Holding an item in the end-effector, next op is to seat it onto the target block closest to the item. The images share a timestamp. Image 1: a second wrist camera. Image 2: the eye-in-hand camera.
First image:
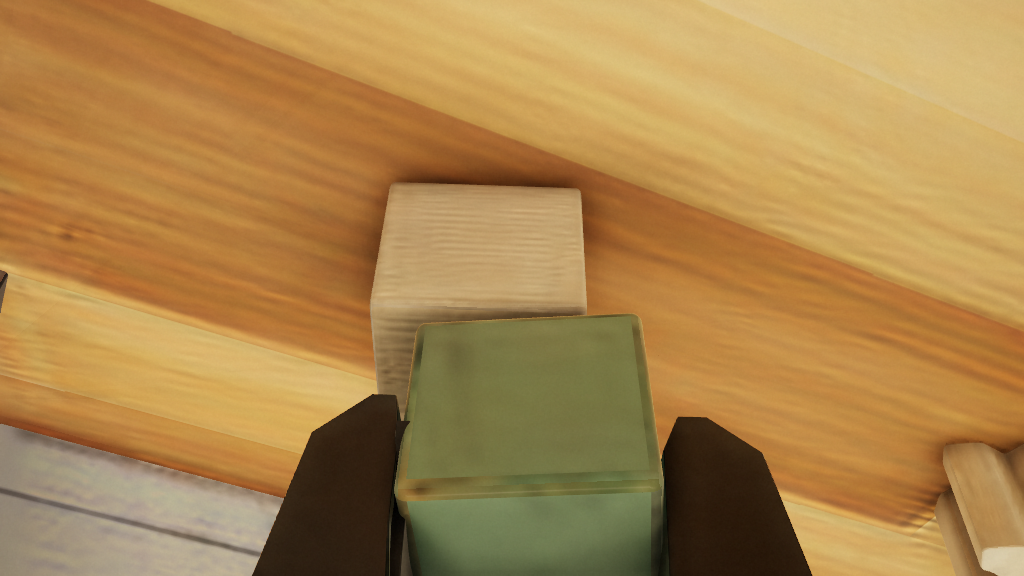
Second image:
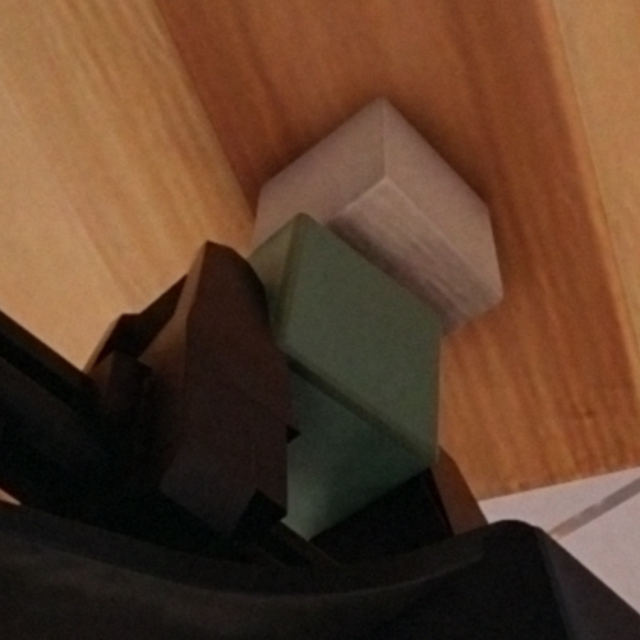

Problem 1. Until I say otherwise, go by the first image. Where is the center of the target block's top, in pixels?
(477, 380)
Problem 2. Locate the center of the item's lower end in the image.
(535, 398)
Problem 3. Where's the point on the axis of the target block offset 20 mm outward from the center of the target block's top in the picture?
(471, 493)
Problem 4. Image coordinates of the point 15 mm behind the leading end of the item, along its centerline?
(534, 481)
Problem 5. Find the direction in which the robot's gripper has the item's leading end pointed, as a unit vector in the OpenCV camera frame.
[0.02, -0.61, 0.80]
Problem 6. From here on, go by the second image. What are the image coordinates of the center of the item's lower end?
(309, 314)
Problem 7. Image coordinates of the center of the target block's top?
(375, 290)
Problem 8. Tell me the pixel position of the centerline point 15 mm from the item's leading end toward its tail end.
(297, 384)
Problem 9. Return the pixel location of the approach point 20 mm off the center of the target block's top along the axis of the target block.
(376, 373)
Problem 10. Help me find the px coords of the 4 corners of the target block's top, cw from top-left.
(243, 280), (386, 177), (507, 301), (366, 390)
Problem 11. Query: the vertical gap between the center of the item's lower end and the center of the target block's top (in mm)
9 mm
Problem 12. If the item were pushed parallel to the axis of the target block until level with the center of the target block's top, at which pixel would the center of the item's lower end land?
(311, 280)
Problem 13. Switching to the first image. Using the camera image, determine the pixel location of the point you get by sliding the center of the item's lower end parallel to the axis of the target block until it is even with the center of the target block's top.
(535, 352)
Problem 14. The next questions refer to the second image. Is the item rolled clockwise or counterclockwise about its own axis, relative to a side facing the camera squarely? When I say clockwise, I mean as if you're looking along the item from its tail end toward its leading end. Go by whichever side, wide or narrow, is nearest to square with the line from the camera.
Clockwise
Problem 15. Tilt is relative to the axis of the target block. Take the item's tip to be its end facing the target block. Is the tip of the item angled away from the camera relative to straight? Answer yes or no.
no
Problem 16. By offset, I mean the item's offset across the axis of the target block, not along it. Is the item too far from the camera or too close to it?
Too close to the camera, by 2 mm.
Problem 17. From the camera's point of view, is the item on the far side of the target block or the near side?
The near side
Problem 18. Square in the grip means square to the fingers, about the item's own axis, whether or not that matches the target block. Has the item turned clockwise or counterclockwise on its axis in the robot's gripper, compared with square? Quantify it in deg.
Counterclockwise, 6°
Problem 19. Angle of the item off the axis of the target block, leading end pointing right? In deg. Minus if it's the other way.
4
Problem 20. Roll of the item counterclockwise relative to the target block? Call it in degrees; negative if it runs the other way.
6
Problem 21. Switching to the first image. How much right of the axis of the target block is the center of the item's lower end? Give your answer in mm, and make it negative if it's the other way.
8
